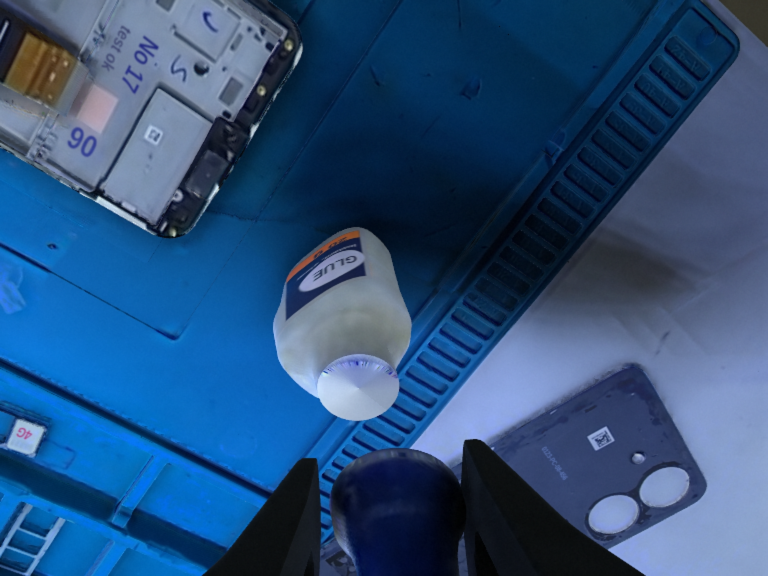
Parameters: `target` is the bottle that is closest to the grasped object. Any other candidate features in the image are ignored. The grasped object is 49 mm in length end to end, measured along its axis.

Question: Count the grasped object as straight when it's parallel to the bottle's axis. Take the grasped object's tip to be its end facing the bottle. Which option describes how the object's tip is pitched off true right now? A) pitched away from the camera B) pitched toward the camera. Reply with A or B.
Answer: A
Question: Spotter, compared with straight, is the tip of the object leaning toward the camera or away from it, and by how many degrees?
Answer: Away from the camera, 3°
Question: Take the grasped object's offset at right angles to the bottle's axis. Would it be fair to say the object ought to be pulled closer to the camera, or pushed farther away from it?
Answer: pulled
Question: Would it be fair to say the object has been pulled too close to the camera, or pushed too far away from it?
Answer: pushed
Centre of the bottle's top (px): (358, 388)
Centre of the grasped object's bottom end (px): (395, 498)
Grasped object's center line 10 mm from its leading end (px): (401, 538)
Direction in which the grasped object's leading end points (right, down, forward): [-0.08, -0.33, 0.94]
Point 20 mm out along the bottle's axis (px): (363, 444)
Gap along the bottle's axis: 32.7 mm
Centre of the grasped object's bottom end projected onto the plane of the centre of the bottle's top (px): (380, 397)
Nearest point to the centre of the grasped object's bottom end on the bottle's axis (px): (367, 489)
